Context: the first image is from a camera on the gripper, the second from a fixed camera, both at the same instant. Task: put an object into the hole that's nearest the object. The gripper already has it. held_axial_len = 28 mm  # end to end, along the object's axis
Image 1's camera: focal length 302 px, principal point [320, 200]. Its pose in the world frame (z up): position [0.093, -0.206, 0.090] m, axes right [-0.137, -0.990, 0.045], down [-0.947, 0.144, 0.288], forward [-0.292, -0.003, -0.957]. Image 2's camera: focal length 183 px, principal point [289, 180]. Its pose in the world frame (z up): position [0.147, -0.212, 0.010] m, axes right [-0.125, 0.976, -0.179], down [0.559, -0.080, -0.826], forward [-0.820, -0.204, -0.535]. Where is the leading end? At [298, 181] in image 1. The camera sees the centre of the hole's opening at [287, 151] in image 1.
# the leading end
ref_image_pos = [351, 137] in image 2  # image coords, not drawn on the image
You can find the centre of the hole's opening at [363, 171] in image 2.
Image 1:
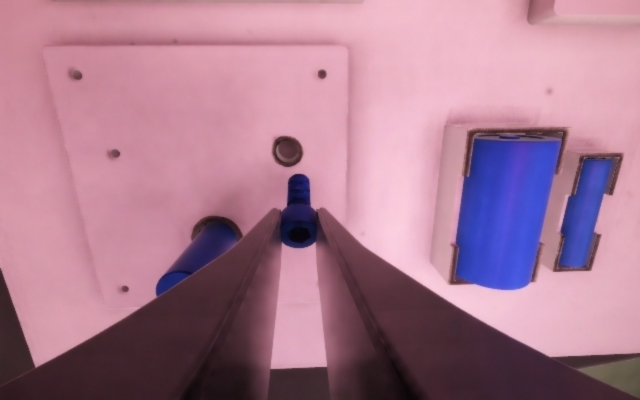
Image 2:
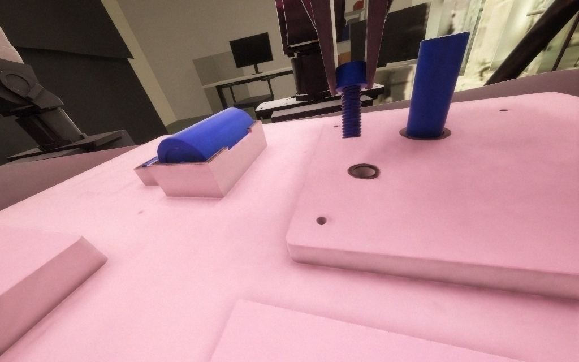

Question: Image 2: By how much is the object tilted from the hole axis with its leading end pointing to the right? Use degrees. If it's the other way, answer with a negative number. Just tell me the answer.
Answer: 2
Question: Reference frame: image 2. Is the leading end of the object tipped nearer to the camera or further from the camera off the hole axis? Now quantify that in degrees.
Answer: nearer, 23°
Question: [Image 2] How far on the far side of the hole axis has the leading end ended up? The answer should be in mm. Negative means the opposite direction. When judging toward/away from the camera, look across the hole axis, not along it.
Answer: 9.8
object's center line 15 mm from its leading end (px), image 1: [298, 207]
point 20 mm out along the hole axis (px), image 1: [283, 159]
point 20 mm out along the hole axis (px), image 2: [366, 123]
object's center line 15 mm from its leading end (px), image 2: [351, 101]
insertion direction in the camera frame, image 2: [0.18, 0.83, 0.54]
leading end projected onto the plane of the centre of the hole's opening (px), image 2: [351, 160]
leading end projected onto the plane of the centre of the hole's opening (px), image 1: [299, 175]
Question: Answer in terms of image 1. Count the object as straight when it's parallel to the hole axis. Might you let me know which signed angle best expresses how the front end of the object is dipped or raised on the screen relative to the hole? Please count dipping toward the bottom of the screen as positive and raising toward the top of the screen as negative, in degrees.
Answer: -23°
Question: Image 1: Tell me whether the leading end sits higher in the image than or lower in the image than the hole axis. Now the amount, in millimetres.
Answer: lower, 10.0 mm
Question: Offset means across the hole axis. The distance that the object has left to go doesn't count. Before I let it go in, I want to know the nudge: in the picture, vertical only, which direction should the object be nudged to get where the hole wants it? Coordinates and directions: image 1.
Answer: Up
